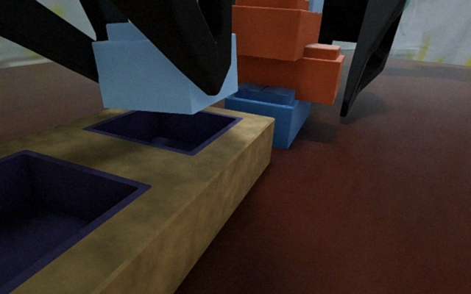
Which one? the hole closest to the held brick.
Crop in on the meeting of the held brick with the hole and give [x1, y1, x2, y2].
[30, 0, 310, 280]
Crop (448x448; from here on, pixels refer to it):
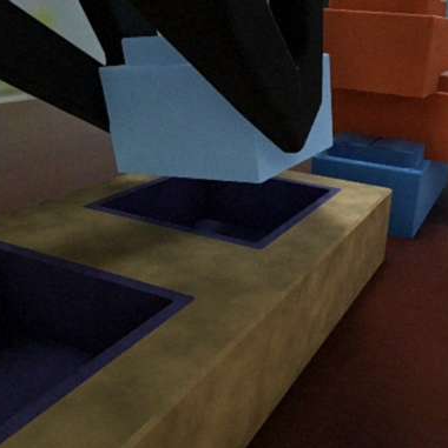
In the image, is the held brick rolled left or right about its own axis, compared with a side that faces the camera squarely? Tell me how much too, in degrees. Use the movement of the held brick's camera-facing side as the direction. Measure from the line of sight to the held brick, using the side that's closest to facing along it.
left, 34.8°
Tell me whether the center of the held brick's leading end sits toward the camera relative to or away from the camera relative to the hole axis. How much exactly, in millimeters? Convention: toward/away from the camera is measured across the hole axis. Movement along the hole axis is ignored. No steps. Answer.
toward, 0.5 mm
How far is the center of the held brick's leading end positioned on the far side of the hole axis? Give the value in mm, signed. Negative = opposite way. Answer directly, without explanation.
-0.5
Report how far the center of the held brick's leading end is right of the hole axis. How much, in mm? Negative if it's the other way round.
1.8
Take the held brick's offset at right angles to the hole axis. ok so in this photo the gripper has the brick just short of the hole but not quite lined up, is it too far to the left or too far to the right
too far to the right
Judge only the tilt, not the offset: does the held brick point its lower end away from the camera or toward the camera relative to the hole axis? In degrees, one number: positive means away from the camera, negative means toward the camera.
-2.8
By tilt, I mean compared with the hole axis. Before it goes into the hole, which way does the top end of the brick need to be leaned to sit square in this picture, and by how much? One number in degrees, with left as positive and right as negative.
-6.0°
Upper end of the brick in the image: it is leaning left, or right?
left
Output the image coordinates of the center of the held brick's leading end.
[232, 158]
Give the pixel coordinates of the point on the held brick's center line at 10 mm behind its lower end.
[227, 108]
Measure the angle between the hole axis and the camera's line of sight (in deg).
70.9°
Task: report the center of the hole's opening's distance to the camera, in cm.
11.0 cm
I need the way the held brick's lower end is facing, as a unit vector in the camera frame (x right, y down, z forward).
[0.04, 0.93, 0.37]
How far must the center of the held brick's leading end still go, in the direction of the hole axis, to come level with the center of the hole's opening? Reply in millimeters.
8.6 mm
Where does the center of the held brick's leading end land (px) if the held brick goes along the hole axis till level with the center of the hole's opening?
[233, 197]
